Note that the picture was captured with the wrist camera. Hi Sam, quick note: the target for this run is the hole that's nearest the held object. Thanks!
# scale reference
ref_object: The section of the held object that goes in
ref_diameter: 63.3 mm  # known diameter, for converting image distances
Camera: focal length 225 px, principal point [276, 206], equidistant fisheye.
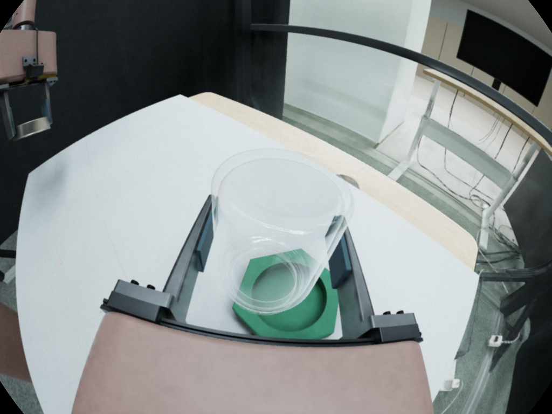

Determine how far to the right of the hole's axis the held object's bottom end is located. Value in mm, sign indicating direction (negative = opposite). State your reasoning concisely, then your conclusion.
Lower end at [263, 282], hole at [289, 294]
Gap along the axis ≈ 7.6 mm
Pushed straight in, it lands at [263, 285]
Its miss has a component of 27.3 px left
Scale that way ≈ 1.17 px/mm
Offset = 27.3 / 1.17 = 23.3 mm
Final answer: -23.3

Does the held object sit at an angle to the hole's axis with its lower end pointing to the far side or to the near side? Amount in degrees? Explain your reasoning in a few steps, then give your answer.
Lower end at [263, 282]
50 mm back along its center line: [271, 244]
If it were straight, that would be at [262, 251]
The difference has a component of 8.0 px to the far side
At about 1.29 px/mm, that's 8.0 / 1.29 = 6.2 mm
Its back end leans asin(6.2 / 50) = 7° that way, so its lower end points to the near side
Final answer: near side, 7 degrees

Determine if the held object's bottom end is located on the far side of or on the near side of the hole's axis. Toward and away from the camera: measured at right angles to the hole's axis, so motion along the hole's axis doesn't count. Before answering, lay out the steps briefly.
Lower end at [263, 282], hole at [289, 294]
Gap along the axis ≈ 7.6 mm
Pushed straight in, it lands at [263, 285]
Its miss has a component of 6.6 px to the far side
Scale that way ≈ 1.07 px/mm
Offset = 6.6 / 1.07 = 6.2 mm
Final answer: far side

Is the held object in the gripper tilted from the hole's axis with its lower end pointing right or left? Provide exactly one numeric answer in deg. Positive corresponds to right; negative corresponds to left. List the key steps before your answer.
Lower end at [263, 282]
50 mm back along its center line: [271, 244]
If it were straight, that would be at [262, 251]
The difference has a component of 8.3 px right
At about 1.53 px/mm, that's 8.3 / 1.53 = 5.4 mm
Its back end leans asin(5.4 / 50) = 6° that way, so its lower end points left
Final answer: -6

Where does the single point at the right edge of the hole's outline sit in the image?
[326, 297]

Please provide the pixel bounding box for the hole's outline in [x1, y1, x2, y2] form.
[251, 262, 326, 331]

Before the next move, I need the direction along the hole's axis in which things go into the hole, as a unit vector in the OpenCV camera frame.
[-0.04, 0.68, 0.73]

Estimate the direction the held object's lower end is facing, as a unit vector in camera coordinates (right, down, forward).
[-0.16, 0.75, 0.64]

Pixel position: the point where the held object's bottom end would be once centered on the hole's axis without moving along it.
[290, 291]
